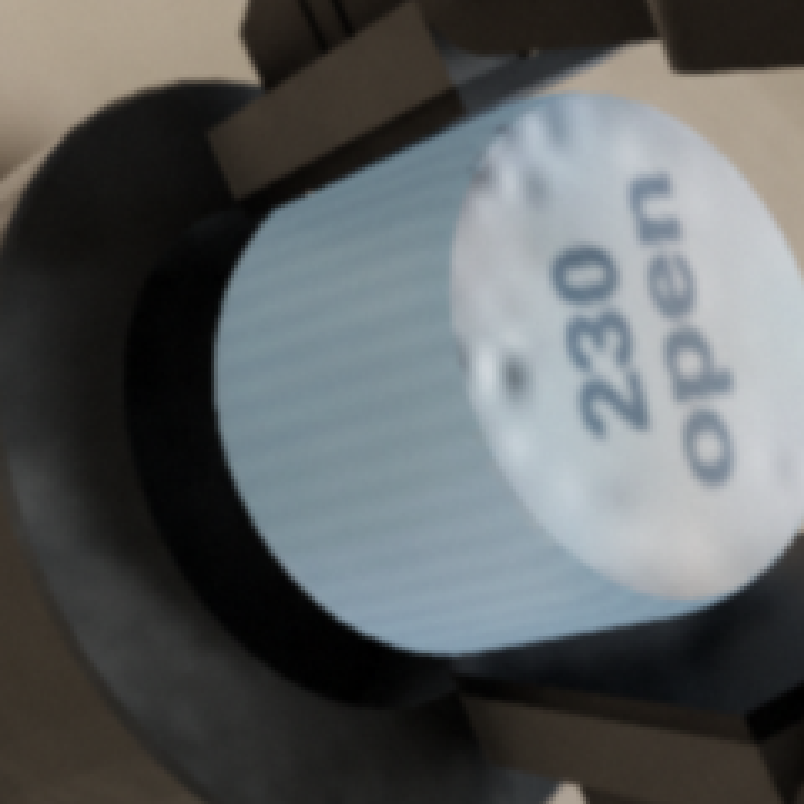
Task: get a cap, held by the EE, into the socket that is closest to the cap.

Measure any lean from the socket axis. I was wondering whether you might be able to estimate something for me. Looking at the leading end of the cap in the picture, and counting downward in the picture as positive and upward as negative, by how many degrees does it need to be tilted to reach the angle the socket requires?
+6°

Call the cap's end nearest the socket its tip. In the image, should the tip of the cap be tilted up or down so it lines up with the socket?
down

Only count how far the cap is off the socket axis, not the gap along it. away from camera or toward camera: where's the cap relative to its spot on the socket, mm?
away from camera, 4.3 mm

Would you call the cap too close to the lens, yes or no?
No

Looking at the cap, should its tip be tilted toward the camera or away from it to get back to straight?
toward
